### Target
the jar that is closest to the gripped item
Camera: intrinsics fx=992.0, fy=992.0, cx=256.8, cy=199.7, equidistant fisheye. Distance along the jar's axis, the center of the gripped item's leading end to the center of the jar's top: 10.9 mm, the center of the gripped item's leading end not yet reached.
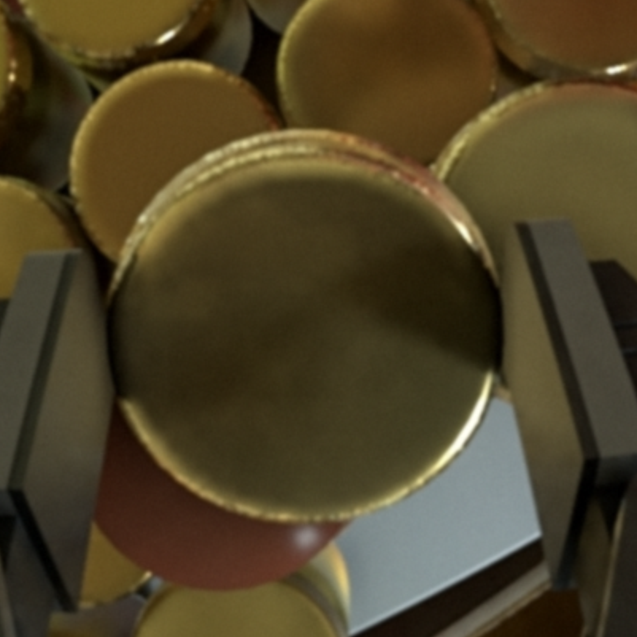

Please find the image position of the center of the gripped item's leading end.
[305, 323]

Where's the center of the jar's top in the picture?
[214, 448]

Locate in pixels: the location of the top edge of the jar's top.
[214, 297]

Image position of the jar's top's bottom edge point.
[215, 593]

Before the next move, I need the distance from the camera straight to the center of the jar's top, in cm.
14.4 cm

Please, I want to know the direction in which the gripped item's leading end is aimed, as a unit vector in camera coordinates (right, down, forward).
[0.05, -0.20, 0.98]

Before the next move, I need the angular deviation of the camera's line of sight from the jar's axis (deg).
11.4

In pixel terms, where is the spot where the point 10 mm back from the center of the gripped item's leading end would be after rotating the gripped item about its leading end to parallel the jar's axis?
[301, 325]

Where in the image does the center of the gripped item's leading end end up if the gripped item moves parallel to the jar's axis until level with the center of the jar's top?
[309, 322]

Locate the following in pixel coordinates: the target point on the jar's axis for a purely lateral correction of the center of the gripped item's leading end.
[202, 459]

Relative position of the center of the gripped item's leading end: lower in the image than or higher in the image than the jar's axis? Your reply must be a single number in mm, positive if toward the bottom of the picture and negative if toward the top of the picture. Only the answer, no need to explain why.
-18.3

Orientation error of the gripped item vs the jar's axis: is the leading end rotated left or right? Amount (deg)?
2.2° left

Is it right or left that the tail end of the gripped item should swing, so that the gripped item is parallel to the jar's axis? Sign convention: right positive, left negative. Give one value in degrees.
-2.2

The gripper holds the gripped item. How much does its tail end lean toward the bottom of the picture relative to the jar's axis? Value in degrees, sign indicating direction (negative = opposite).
17.4

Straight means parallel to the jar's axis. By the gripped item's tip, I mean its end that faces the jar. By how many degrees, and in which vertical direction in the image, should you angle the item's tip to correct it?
17.4° down
